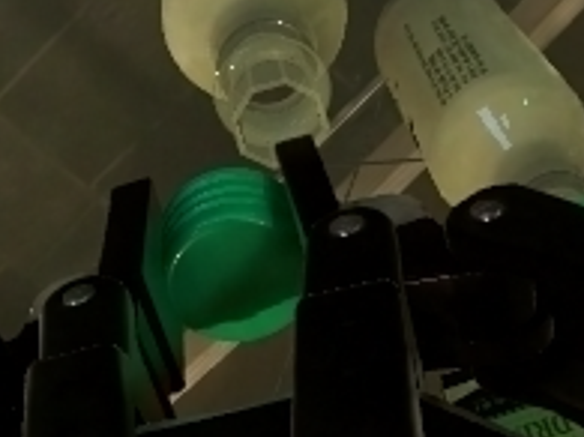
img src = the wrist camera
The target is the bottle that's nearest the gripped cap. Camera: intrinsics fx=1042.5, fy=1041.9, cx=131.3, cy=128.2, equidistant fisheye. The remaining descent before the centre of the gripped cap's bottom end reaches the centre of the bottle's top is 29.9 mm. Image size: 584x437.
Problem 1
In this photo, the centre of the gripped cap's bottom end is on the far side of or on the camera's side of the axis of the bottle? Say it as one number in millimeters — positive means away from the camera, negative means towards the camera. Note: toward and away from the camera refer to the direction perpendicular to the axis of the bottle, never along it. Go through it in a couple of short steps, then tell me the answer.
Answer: Leading end at (232, 229), bottle at (280, 124)
Gap along the axis ≈ 29.9 mm
Pushed straight on, it lands at (224, 154)
Its miss has a component of 20.7 px away from the camera
Scale that way ≈ 4.46 px/mm
Offset = 20.7 / 4.46 = 4.6 mm
Answer: 4.6
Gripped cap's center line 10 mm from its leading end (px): (235, 259)
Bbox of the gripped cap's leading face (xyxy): [160, 165, 304, 289]
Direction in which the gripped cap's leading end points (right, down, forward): [0.03, -0.43, 0.90]
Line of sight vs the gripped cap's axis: 31°
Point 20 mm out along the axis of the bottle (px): (290, 169)
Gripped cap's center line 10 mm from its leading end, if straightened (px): (235, 259)
